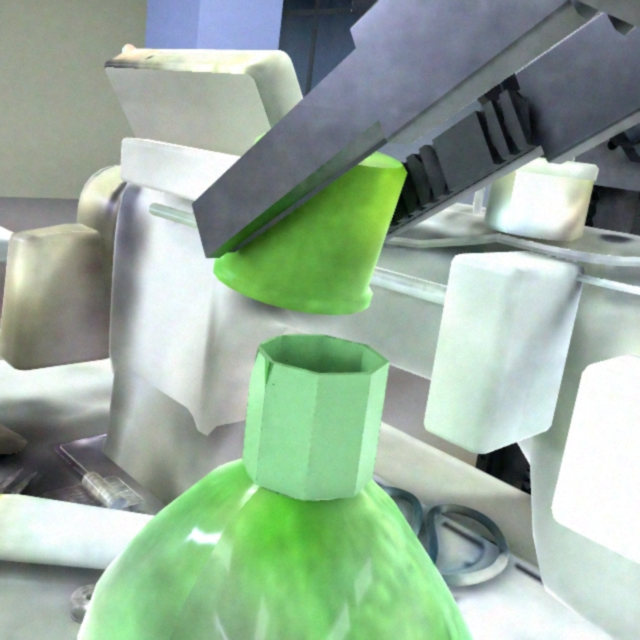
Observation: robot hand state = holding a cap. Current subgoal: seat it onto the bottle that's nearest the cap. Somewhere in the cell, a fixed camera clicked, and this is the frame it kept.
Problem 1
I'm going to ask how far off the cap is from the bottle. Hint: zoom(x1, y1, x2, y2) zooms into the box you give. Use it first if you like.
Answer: zoom(90, 150, 390, 450)
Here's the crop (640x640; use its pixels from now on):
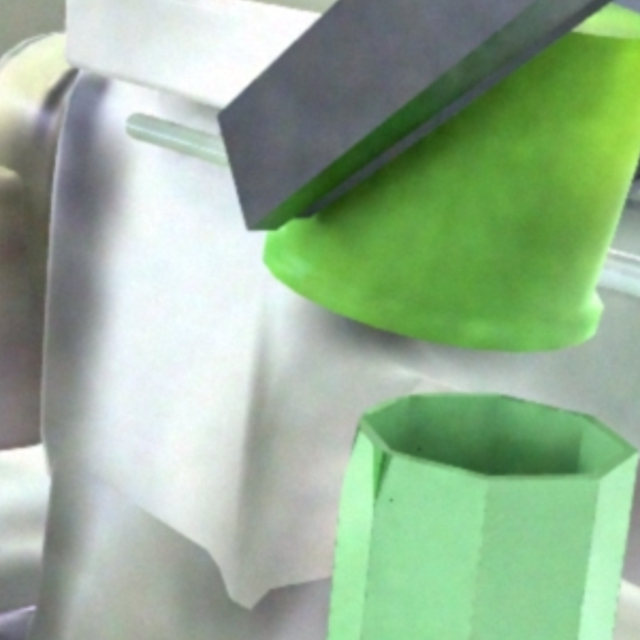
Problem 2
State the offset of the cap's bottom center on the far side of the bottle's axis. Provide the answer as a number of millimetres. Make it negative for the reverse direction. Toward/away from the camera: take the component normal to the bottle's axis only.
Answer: +8.6
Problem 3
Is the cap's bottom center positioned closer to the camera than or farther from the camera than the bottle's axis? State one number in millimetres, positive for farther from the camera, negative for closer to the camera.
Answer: +8.6
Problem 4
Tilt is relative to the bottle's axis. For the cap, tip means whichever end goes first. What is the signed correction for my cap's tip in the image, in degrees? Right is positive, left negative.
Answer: 6°
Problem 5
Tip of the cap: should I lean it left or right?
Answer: Right.
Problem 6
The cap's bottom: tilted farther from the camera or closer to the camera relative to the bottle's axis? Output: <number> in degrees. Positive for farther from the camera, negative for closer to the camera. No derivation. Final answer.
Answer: +6
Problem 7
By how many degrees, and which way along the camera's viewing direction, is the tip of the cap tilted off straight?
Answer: 6° away from the camera
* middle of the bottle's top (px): (493, 431)
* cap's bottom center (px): (430, 292)
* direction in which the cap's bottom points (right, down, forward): [-0.22, 0.91, 0.36]
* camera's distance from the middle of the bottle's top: 16.2 cm
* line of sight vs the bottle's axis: 73 degrees
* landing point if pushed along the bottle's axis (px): (418, 399)
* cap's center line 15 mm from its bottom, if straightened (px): (446, 156)
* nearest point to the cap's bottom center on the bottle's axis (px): (508, 320)
